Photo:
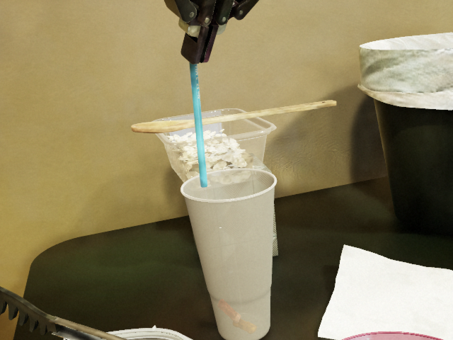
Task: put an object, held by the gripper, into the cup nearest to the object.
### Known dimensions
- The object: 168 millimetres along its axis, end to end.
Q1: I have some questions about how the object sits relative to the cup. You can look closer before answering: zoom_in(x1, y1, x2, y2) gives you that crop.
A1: zoom_in(30, 60, 310, 340)
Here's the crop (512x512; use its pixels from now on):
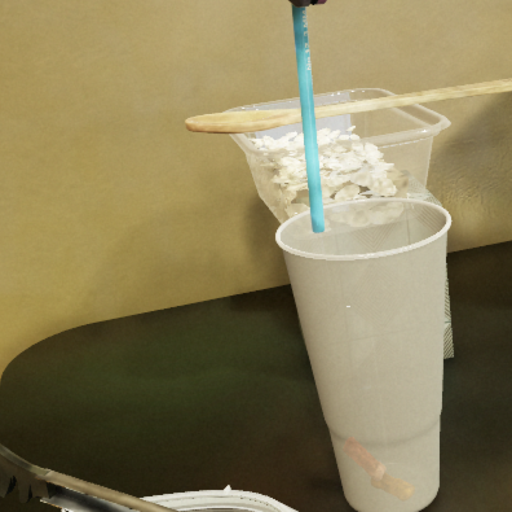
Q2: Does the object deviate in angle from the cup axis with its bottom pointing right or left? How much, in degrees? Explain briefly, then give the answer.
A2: Bottom at (318, 231)
50 mm back along its center line: (310, 141)
If it were straight, that would be at (307, 142)
The difference has a component of 2.8 px right
At about 1.89 px/mm, that's 2.8 / 1.89 = 1.5 mm
Its rear end leans asin(1.5 / 50) = 2° that way, so its bottom points left
So: left, 2°
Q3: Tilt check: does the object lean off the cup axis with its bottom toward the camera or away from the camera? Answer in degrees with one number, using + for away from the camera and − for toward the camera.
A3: -2
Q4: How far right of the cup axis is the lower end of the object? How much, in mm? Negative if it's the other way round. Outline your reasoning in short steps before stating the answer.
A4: Bottom at (318, 231), cup at (362, 224)
Gap along the axis ≈ 2.9 mm
Pushed straight in, it lands at (319, 236)
Its miss has a component of 44.8 px left
Scale that way ≈ 1.81 px/mm
Offset = 44.8 / 1.81 = 24.8 mm
So: -24.8
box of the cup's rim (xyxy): [279, 198, 446, 254]
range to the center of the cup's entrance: 50.2 cm
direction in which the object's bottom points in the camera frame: [0.07, 0.96, 0.26]
